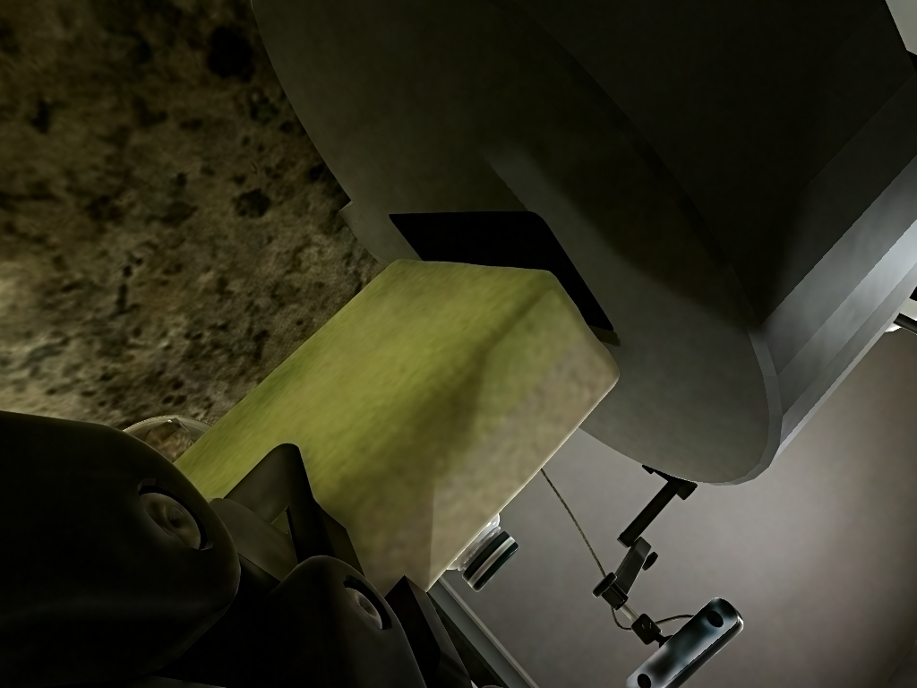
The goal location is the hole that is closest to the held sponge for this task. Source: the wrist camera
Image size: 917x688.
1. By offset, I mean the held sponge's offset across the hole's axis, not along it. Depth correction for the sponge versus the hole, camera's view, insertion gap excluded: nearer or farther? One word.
nearer

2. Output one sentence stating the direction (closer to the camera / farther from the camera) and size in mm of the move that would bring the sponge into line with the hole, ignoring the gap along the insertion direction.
Move it 2 mm closer to the camera.

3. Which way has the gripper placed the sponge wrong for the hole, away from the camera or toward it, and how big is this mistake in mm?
Away from the camera, 2 mm.

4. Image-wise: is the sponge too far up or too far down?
Too far down

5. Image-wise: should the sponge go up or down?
Up

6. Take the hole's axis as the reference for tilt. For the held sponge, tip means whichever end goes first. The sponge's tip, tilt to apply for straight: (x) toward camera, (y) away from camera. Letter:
x

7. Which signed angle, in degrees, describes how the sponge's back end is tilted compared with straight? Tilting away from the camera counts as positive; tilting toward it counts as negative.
-2°

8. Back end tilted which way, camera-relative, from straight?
Toward the camera.
